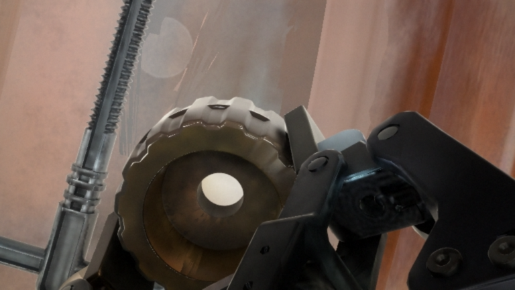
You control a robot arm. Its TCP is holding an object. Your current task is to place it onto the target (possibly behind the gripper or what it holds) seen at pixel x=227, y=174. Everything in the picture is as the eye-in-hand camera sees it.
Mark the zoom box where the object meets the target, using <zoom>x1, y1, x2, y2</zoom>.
<zoom>130, 40, 380, 290</zoom>
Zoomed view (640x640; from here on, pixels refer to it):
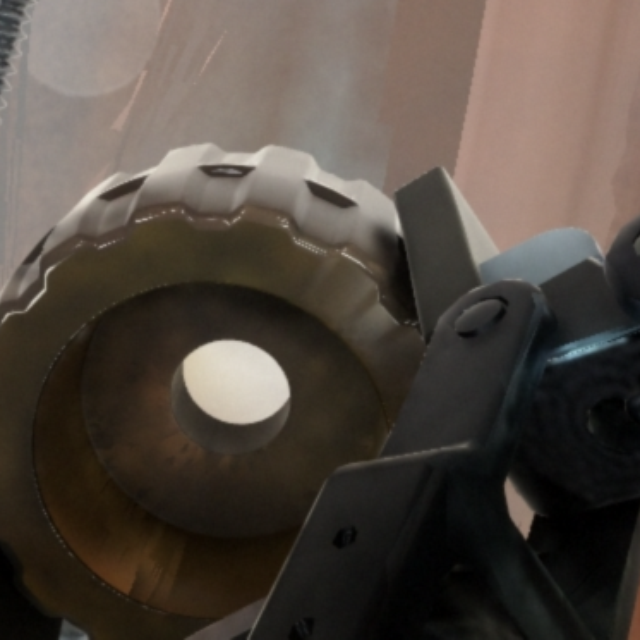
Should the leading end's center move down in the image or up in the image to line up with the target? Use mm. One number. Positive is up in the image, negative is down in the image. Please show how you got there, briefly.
Leading end at (240, 368), target at (249, 343)
Gap along the axis ≈ 5.3 mm
Pushed straight on, it lands at (243, 360)
Its miss has a component of 16.8 px down in the image
Scale that way ≈ 7.18 px/mm
Offset = 16.8 / 7.18 = 2.3 mm
Answer: 2.3
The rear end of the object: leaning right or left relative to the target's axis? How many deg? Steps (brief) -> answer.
Leading end at (240, 368)
30 mm back along its center line: (212, 451)
If it were straight, that would be at (218, 420)
The difference has a component of 6.7 px left
At about 8.83 px/mm, that's 6.7 / 8.83 = 0.8 mm
Its rear end leans asin(0.8 / 30) = 2° that way, so its leading end points right
Answer: left, 2°
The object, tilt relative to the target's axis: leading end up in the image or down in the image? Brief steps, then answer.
Leading end at (240, 368)
30 mm back along its center line: (212, 451)
If it were straight, that would be at (218, 420)
The difference has a component of 31.2 px down in the image
At about 8.66 px/mm, that's 31.2 / 8.66 = 3.6 mm
Its rear end leans asin(3.6 / 30) = 7° that way, so its leading end points up in the image
Answer: up
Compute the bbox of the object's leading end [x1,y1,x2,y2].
[13, 142, 468, 577]
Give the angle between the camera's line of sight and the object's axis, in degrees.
19°
